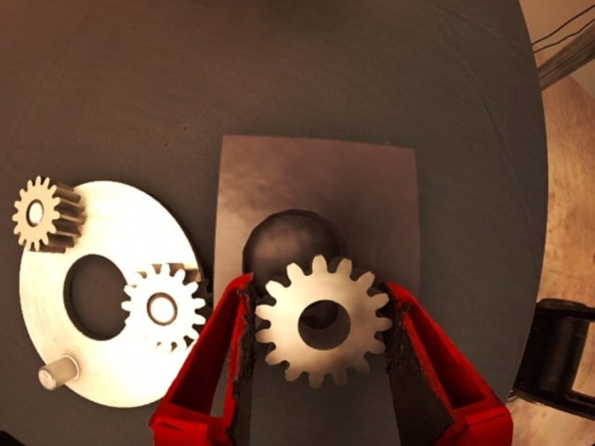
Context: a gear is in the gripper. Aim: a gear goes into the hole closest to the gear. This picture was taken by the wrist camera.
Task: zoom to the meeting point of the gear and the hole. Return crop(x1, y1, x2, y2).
crop(150, 110, 480, 440)
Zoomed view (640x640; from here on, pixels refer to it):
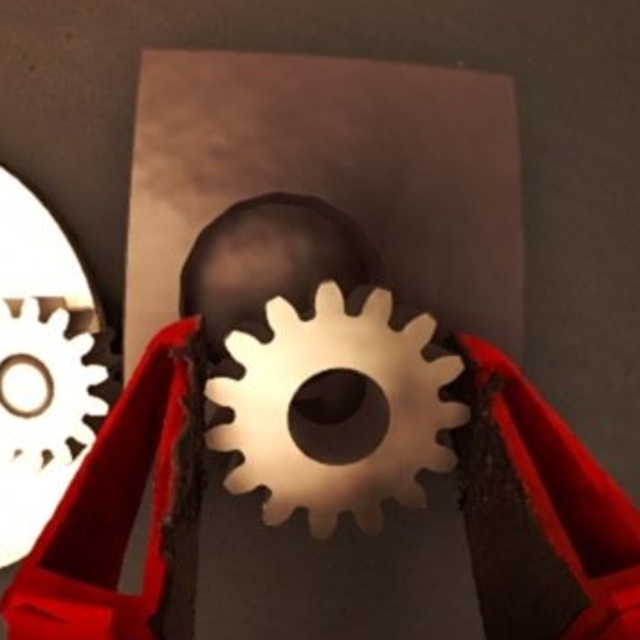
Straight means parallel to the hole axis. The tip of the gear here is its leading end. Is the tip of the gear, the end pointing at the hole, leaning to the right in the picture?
Yes
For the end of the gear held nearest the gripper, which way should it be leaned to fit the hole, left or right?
right
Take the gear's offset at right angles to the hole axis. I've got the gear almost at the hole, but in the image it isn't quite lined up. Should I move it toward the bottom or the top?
top
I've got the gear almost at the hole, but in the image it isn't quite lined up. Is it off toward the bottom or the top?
bottom
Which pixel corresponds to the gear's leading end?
(327, 387)
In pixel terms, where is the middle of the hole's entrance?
(285, 297)
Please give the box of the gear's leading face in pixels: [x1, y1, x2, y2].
[220, 281, 433, 487]
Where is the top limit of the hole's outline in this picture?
(285, 191)
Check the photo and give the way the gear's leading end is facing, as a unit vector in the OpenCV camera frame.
[0.01, 0.11, 0.99]
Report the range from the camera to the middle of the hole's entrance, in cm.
12.4 cm
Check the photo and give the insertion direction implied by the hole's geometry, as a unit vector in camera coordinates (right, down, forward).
[-0.11, 0.13, 0.99]
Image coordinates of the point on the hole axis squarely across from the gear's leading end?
(292, 297)
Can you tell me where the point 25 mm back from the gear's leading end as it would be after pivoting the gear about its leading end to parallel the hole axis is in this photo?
(356, 413)
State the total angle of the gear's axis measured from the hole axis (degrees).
6 degrees
